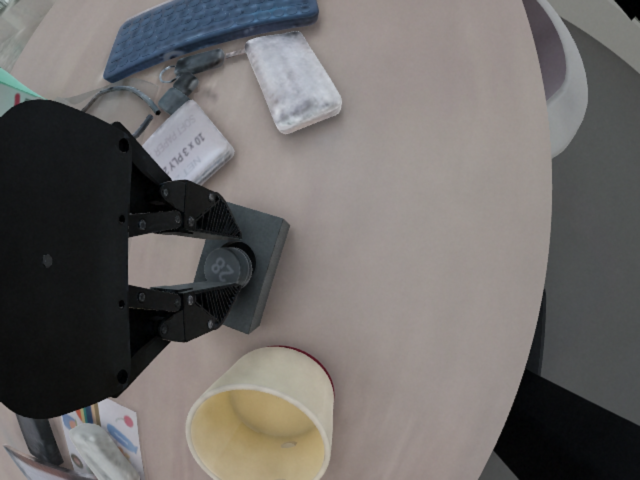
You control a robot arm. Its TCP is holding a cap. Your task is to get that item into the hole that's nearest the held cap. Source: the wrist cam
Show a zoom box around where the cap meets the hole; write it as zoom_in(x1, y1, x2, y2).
zoom_in(190, 210, 290, 310)
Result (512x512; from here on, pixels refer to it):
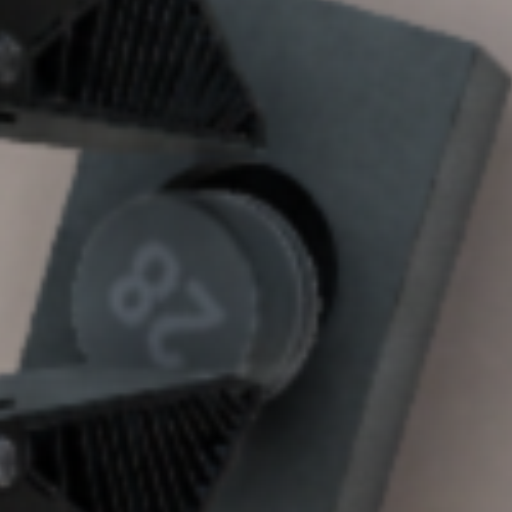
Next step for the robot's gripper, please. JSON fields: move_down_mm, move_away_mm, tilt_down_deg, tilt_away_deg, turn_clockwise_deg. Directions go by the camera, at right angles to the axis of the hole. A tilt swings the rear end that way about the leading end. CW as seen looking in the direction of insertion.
{"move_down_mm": -4.3, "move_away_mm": 0.3, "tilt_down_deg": -2, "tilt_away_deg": -9, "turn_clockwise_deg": 0}
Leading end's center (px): x=222, y=301
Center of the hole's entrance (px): x=229, y=270
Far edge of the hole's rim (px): x=127, y=268
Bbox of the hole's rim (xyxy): [127, 157, 337, 383]
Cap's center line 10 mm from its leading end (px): x=187, y=303
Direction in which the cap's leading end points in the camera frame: [0.20, 0.06, 0.98]
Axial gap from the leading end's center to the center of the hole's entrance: 3.9 mm
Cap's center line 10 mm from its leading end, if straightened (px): x=197, y=301
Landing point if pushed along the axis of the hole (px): x=231, y=301
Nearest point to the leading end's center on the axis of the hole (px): x=220, y=270
